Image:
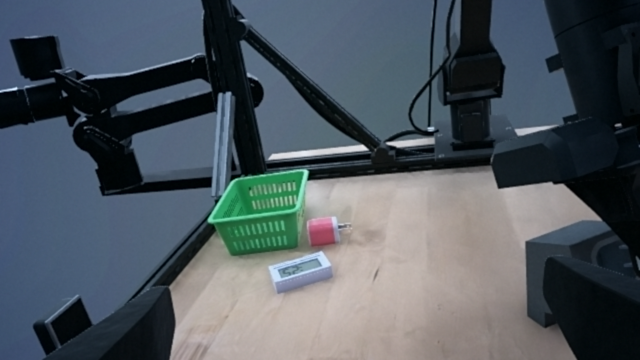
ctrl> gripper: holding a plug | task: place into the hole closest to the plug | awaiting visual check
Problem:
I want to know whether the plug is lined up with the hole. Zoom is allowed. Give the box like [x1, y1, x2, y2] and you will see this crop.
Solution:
[510, 180, 640, 310]
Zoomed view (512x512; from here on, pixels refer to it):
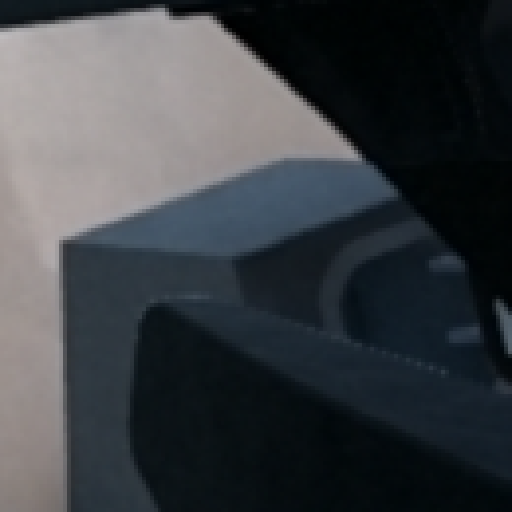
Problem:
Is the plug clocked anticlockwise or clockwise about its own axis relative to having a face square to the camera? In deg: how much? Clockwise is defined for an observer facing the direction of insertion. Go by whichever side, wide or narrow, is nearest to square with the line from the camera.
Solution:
anticlockwise, 12°
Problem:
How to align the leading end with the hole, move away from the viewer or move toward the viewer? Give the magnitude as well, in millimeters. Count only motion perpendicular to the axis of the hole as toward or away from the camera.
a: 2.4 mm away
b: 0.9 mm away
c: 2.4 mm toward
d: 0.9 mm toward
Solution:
a
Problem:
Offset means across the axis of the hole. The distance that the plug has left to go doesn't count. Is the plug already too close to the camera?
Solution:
Yes
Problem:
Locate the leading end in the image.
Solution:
(446, 298)
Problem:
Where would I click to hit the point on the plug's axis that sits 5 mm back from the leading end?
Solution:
(471, 298)
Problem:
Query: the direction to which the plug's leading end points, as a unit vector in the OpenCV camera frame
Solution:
[-0.31, 0.14, 0.94]
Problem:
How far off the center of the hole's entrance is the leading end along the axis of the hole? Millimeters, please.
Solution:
7.1 mm
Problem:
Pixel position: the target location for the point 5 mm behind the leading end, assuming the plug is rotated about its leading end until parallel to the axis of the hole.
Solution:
(470, 300)
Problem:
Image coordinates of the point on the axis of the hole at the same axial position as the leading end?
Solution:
(454, 339)
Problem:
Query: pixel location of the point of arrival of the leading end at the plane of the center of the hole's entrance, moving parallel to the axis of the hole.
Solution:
(412, 294)
